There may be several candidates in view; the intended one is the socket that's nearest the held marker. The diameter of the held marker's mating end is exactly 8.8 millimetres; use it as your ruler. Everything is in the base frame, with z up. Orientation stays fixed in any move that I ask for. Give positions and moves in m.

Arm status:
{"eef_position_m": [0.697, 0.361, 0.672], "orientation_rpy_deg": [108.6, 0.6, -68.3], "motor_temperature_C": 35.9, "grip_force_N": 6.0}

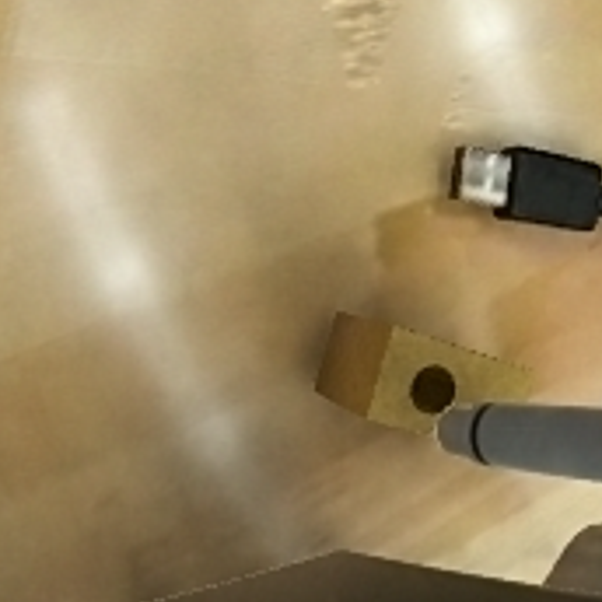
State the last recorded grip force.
6.0 N

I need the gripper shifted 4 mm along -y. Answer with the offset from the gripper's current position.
[0.000, -0.004, 0.000]

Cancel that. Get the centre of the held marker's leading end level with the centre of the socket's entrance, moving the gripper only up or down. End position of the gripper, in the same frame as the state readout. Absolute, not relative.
[0.697, 0.361, 0.664]
